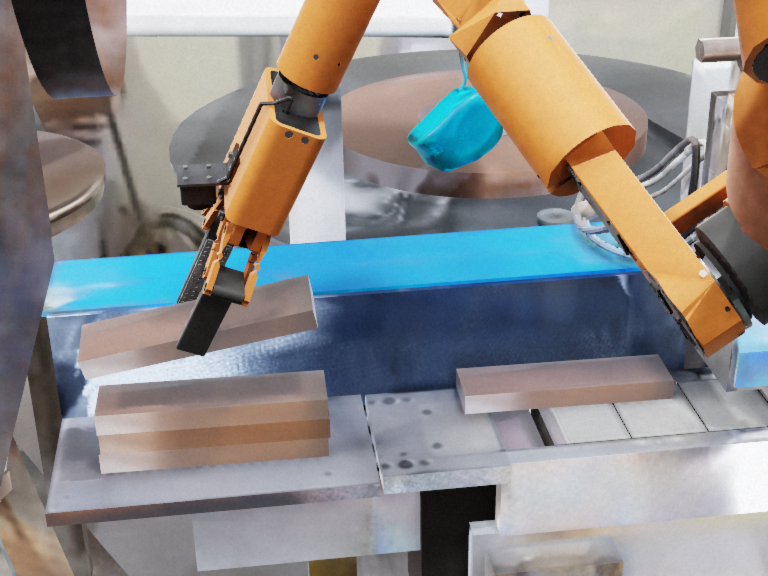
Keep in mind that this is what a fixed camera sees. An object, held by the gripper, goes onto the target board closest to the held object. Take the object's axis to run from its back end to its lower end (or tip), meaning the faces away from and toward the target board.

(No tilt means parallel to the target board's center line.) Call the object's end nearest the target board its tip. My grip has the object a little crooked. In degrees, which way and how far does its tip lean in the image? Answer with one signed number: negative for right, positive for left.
-10.7°
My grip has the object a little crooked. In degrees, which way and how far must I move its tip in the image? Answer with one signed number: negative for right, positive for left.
10.7°
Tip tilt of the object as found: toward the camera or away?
As found, the tip is tilted 9.1° away from the camera.
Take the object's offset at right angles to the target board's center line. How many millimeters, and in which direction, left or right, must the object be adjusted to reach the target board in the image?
4.3 mm, right
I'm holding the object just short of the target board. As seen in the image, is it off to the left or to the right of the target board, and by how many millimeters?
To the left, 4.3 mm
